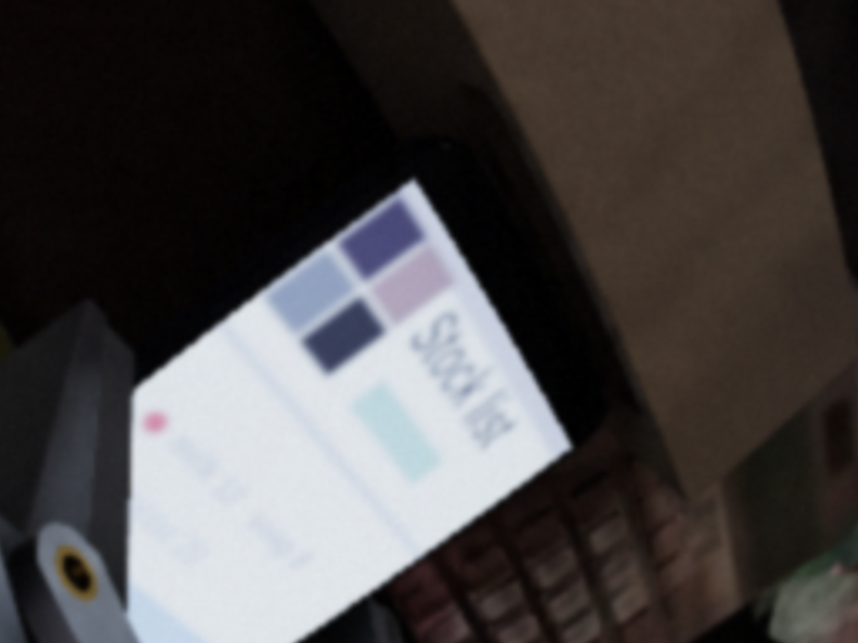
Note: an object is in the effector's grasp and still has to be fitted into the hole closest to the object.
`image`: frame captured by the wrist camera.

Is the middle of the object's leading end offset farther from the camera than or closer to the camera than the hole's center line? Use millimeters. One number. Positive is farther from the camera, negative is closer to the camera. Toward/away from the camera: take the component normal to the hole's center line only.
8
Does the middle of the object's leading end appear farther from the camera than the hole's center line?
yes
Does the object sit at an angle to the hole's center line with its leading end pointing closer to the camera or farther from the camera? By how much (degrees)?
3° closer
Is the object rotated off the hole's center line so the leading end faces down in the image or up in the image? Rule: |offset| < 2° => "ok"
ok
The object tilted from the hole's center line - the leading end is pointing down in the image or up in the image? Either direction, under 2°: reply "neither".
neither
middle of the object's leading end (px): (545, 279)
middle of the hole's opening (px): (565, 266)
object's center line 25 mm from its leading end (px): (433, 361)
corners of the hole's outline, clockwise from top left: (454, 78), (488, 90), (646, 421), (615, 395)
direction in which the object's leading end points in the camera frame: [0.80, -0.59, -0.16]
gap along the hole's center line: 2 mm
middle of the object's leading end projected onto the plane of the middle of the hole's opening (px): (554, 272)
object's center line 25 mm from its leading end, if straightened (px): (436, 364)
